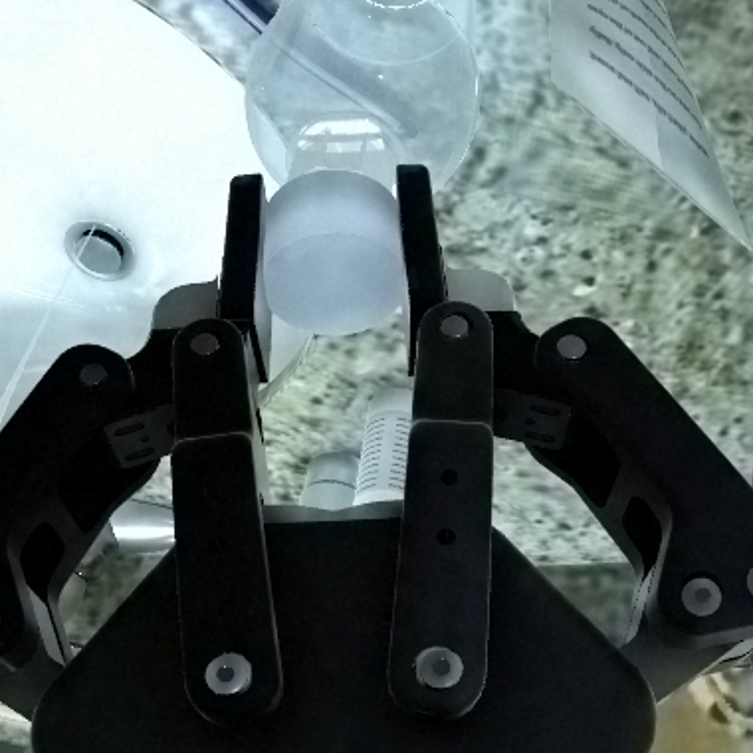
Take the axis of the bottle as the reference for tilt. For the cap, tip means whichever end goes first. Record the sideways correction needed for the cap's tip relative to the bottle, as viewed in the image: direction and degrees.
Right, 10.1°

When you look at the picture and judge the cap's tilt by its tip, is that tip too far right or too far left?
The tip is too far left.
